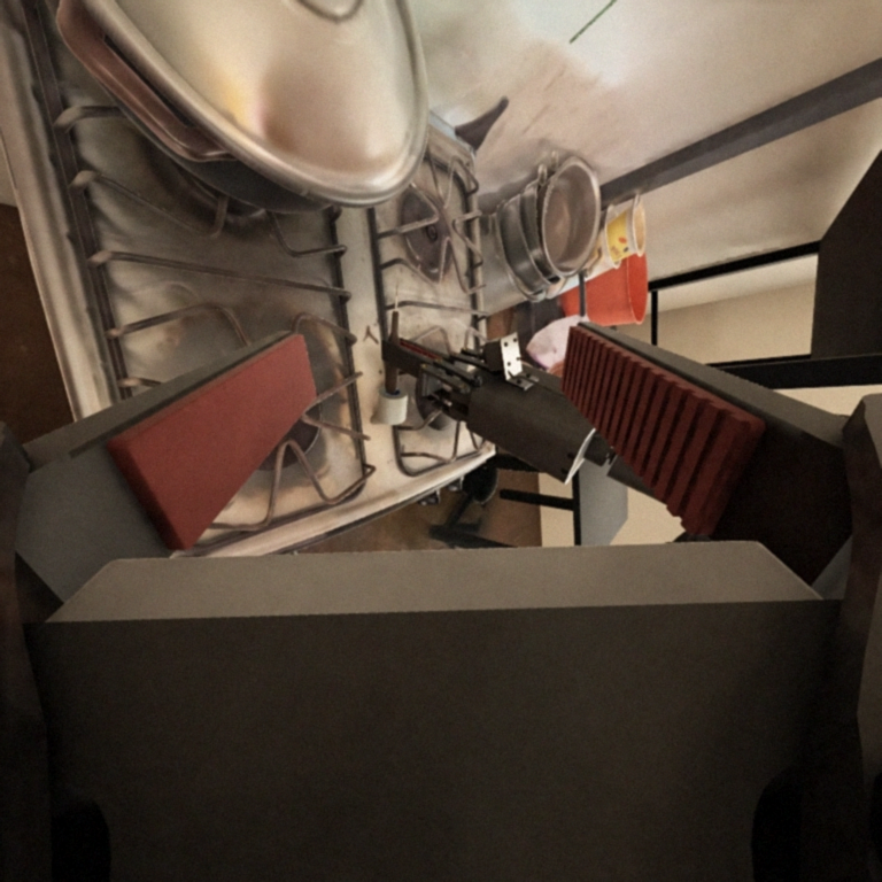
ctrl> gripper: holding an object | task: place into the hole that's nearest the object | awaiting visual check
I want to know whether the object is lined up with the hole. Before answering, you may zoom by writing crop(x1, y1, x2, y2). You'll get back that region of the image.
crop(320, 320, 440, 440)
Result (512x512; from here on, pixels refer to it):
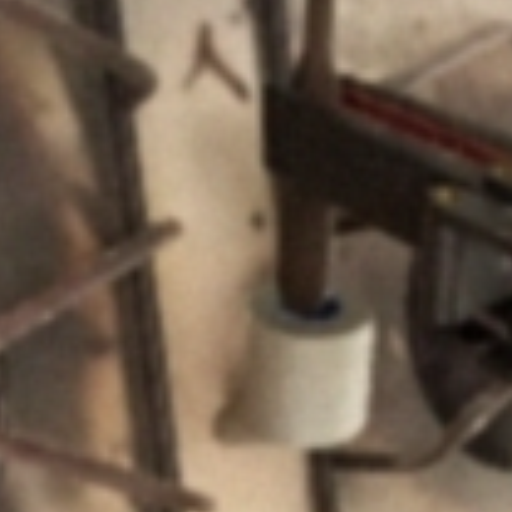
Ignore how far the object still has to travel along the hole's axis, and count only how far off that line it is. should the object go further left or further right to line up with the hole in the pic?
further right
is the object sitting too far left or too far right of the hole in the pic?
too far left
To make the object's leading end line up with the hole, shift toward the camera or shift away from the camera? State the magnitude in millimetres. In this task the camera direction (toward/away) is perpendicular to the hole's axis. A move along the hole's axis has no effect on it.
Can't tell exactly from this view: somewhere between 6.0 mm toward and 6.0 mm away. A closer look or another angle would help.
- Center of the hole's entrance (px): (310, 306)
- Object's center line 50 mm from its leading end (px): (311, 137)
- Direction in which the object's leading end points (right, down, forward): [-0.15, 0.78, 0.61]
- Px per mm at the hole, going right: 3.6
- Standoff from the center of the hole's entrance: 0.3 mm
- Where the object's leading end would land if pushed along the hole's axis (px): (301, 305)
